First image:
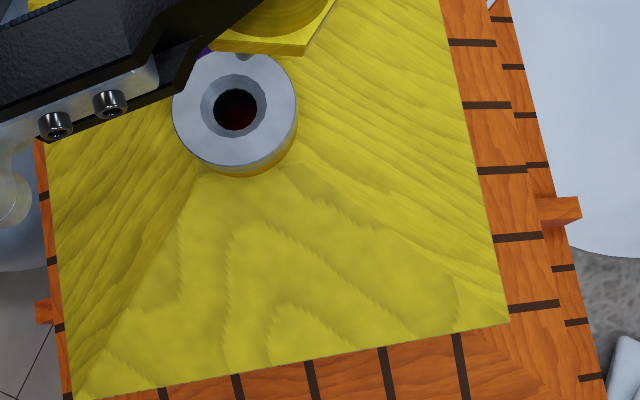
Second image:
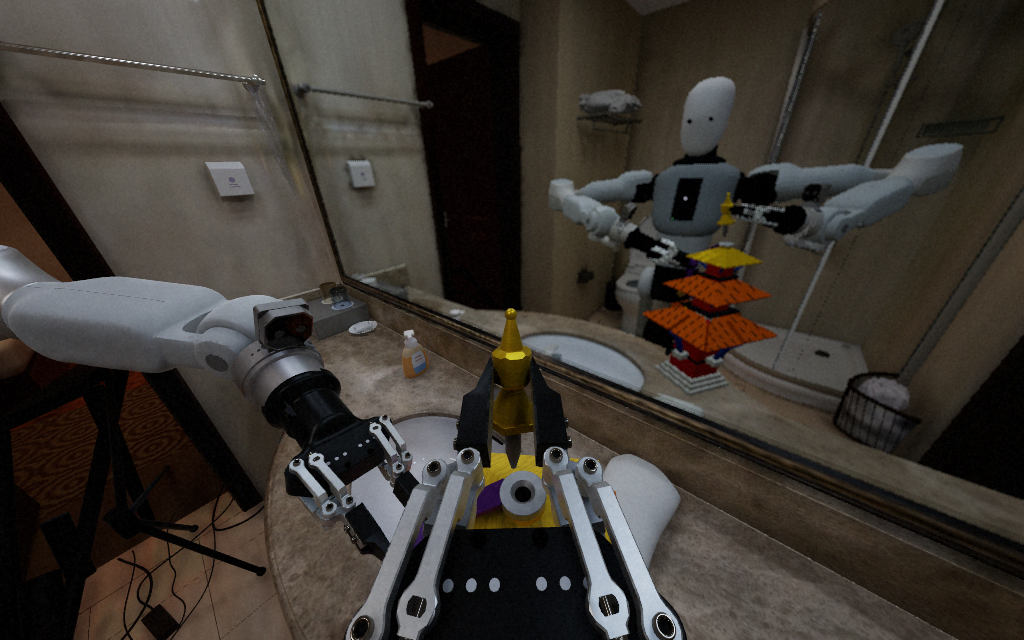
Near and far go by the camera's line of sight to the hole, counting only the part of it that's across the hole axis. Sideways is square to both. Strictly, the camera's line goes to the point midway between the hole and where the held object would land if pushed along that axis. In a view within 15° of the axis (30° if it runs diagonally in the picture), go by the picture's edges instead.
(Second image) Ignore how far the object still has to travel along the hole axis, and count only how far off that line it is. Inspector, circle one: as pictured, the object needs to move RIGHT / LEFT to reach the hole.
Right
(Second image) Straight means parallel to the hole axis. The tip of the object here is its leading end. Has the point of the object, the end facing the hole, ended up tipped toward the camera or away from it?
Toward the camera
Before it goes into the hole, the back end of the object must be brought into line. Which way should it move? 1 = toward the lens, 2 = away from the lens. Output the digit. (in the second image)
1
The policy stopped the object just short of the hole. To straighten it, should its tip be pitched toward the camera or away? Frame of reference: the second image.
Its tip should be pitched away from the camera.
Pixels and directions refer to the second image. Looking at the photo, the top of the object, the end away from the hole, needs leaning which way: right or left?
left
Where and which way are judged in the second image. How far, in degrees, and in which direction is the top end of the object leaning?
2° to the right
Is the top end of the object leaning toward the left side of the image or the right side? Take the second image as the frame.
Right side
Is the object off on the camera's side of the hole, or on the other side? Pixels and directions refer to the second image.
the other side
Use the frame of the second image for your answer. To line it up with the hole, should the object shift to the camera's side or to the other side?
the camera's side
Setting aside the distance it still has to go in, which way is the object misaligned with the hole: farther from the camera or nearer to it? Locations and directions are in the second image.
Farther
